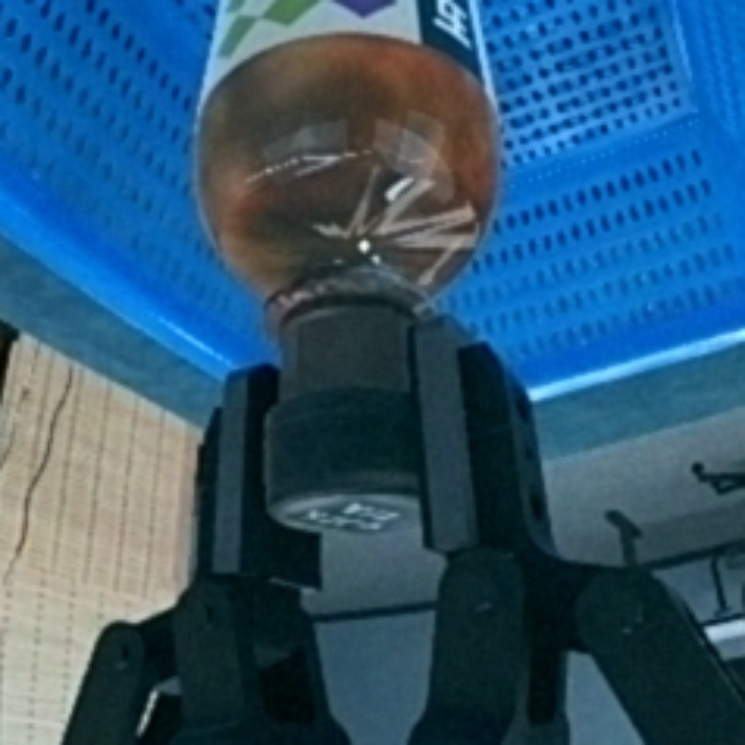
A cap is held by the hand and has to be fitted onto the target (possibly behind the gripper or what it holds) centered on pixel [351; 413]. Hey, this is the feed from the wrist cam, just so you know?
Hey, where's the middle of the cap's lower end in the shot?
(356, 421)

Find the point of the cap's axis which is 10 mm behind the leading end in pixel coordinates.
(357, 478)

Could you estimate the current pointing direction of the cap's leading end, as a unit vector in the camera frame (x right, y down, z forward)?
[-0.06, -0.82, 0.57]

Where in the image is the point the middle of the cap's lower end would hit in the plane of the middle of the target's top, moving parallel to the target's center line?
(355, 405)

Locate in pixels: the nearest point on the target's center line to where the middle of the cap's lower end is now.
(351, 429)

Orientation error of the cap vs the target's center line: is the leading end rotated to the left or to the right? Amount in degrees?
0°

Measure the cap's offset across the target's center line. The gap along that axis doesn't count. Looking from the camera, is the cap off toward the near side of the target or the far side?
Near side

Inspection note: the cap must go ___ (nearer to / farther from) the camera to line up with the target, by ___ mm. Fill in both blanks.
Farther from, 3.3 mm

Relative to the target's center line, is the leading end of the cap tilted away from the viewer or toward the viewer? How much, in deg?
Toward, 1°

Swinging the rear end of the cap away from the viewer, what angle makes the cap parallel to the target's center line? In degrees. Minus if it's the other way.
-1
